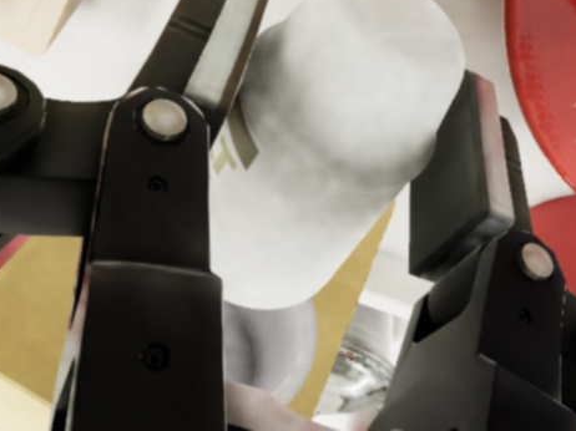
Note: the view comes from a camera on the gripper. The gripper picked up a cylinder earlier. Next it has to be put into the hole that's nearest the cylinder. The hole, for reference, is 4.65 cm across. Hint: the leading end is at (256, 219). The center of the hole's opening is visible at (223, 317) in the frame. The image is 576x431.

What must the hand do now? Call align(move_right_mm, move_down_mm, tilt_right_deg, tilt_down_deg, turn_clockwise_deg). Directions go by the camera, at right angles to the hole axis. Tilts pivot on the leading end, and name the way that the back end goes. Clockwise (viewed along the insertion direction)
align(3.6, 12.1, 0, 1, 0)
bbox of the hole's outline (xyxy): [135, 239, 301, 409]
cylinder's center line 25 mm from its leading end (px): (296, 164)
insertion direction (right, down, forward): [-0.43, 0.57, 0.70]
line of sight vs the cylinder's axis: 35°
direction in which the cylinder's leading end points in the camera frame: [-0.43, 0.58, 0.70]
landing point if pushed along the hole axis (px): (216, 274)
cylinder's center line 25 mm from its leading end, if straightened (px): (296, 165)
